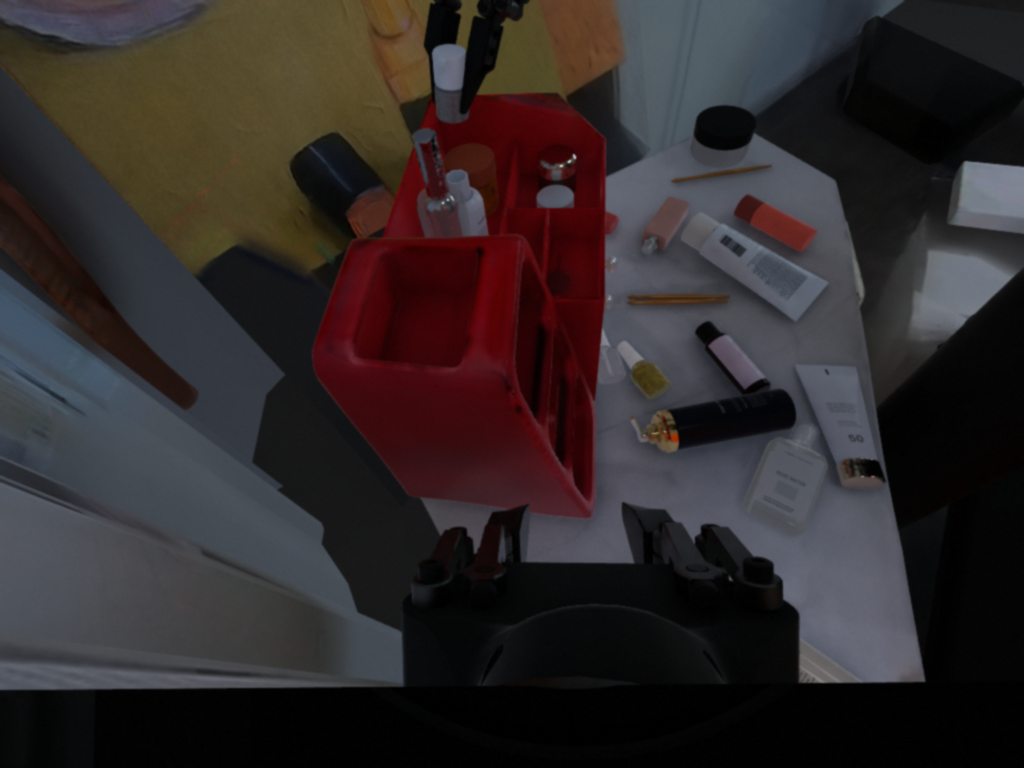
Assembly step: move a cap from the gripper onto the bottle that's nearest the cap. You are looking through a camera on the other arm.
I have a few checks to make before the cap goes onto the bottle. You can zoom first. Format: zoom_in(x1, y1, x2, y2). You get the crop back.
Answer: zoom_in(360, 0, 580, 220)
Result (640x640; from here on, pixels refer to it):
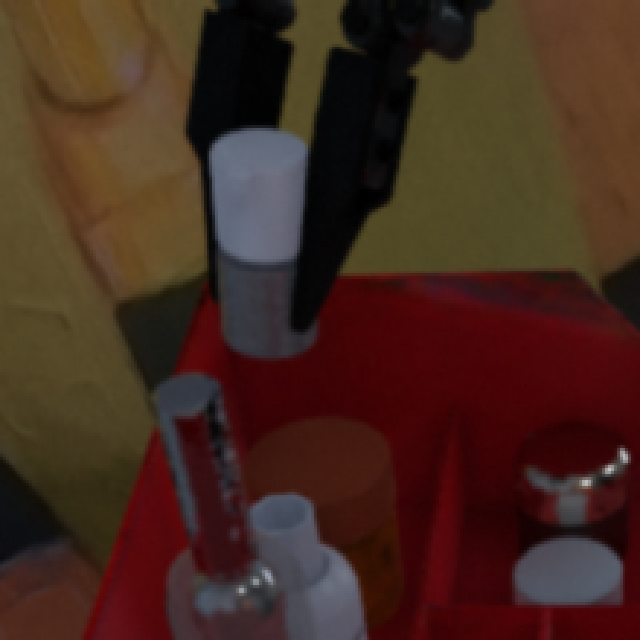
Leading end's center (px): (270, 336)
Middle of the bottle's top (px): (280, 514)
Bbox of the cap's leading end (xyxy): [223, 312, 317, 361]
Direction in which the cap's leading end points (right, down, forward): [-0.04, 0.58, 0.82]
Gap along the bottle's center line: 51.5 mm
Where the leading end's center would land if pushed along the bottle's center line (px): (303, 508)
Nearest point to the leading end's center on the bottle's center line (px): (244, 342)
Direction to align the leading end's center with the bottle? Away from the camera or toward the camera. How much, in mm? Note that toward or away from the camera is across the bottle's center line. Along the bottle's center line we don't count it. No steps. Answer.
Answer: Toward, 0.3 mm
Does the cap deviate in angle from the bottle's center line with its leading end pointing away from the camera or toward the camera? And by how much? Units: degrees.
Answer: Toward, 1 degree
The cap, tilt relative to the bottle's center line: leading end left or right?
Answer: Left
